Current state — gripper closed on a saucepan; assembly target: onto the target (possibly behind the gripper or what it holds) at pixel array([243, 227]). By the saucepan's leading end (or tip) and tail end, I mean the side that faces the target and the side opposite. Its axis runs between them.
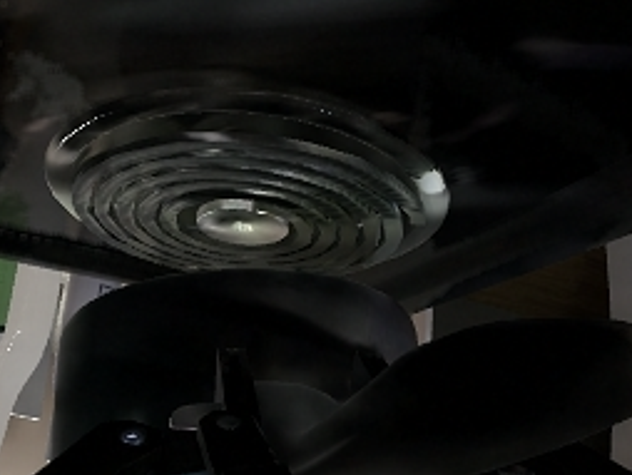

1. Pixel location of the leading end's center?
[237, 331]
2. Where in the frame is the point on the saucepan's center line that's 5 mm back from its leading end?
[237, 340]
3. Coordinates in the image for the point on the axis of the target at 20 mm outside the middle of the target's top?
[239, 263]
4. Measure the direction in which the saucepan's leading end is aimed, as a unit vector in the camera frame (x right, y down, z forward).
[0.01, -0.93, 0.37]
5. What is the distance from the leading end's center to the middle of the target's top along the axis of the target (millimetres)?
52.2 mm
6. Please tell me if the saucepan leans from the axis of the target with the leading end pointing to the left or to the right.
left
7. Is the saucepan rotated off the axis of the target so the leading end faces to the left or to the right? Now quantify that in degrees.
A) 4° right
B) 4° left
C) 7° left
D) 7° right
C
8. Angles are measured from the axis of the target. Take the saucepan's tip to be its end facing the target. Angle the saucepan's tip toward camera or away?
toward
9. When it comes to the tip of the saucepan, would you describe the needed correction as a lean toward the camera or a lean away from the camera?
Toward
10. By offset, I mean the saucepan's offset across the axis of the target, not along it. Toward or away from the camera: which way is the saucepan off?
Away from the camera
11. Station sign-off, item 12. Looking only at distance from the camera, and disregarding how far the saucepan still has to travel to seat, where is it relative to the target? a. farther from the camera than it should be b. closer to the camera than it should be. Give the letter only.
a
